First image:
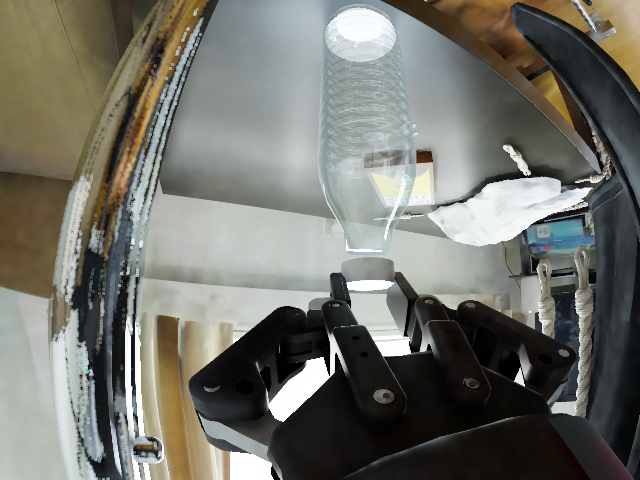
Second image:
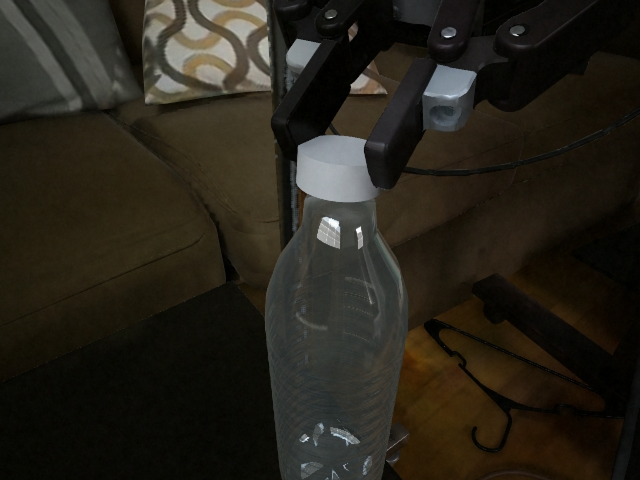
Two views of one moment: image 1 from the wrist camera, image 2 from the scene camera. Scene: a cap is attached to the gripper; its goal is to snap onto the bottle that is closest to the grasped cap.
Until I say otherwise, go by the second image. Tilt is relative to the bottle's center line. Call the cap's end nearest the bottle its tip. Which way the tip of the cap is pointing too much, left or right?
It points too much to the left.
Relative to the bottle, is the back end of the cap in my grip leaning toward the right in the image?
Yes
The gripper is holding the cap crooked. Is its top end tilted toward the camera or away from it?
away
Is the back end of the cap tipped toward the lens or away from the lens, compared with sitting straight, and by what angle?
Away from the lens, 5.7°
